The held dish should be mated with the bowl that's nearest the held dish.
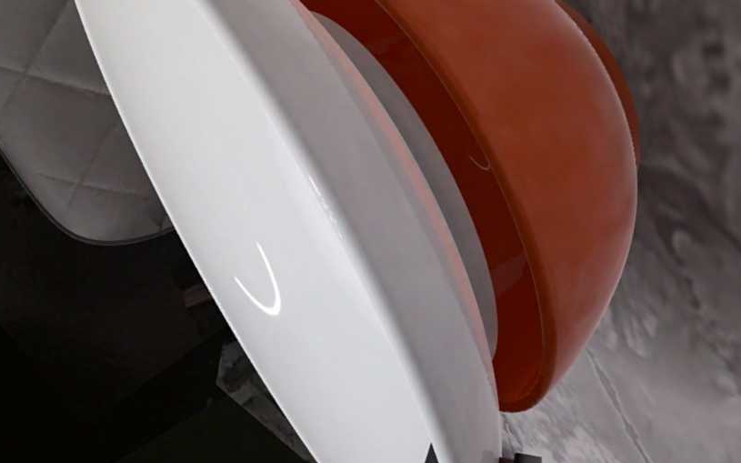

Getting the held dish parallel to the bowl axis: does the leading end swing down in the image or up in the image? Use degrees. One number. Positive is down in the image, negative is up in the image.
-1.0
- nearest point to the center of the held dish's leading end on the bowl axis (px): (368, 208)
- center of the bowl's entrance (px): (383, 200)
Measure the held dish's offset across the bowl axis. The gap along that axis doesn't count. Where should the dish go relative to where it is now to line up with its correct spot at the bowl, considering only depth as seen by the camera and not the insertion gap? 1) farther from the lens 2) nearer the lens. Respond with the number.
1
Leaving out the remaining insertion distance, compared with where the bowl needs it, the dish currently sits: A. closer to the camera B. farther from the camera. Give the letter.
A
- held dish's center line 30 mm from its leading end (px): (254, 269)
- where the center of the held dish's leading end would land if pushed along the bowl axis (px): (390, 197)
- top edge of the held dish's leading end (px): (278, 23)
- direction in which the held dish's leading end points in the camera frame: [0.81, -0.48, 0.34]
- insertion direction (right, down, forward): [0.80, -0.49, 0.34]
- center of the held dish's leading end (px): (375, 206)
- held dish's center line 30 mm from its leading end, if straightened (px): (256, 271)
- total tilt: 1.0°
